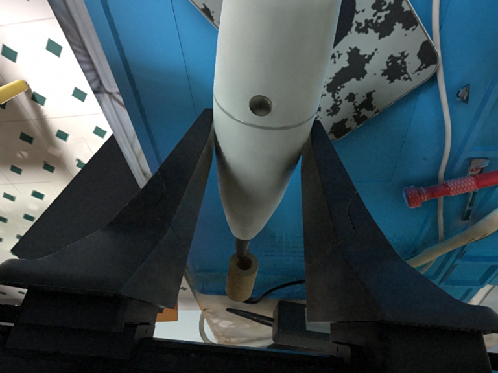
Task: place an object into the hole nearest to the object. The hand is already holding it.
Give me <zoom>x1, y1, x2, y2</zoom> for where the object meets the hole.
<zoom>190, 190, 290, 290</zoom>
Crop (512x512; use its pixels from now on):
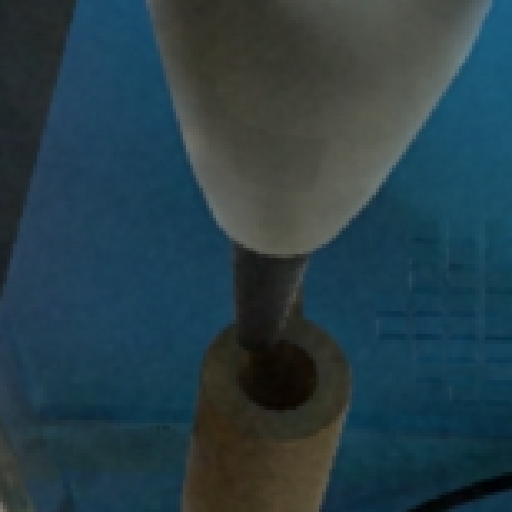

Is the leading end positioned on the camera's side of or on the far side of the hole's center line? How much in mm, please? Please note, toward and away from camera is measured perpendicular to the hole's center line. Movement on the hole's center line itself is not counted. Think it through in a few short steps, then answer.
Leading end at [257, 332], hole at [277, 374]
Gap along the axis ≈ 3.8 mm
Pushed straight in, it lands at [254, 347]
Its miss has a component of 21.4 px away from the camera
Scale that way ≈ 6.1 px/mm
Offset = 21.4 / 6.1 = 3.5 mm
Answer: 3.5 mm to the far side

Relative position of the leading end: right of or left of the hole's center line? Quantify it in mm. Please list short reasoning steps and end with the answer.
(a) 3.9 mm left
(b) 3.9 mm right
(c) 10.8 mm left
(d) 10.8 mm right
Leading end at [257, 332], hole at [277, 374]
Gap along the axis ≈ 3.8 mm
Pushed straight in, it lands at [254, 347]
Its miss has a component of 27.9 px left
Scale that way ≈ 7.15 px/mm
Offset = 27.9 / 7.15 = 3.9 mm
Answer: a

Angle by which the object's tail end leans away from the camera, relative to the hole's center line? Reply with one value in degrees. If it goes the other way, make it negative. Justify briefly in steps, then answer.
If it were straight, the object would be seen about 35° from end-on
It's seen about 24° from end-on
Its tail end leans 35 - 24 = 11° towards the camera, so its leading end points away from the camera
Answer: -11

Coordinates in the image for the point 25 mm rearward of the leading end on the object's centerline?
[270, 251]

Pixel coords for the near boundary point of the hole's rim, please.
[270, 410]

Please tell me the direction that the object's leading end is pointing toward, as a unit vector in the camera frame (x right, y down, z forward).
[-0.09, 0.60, 0.79]
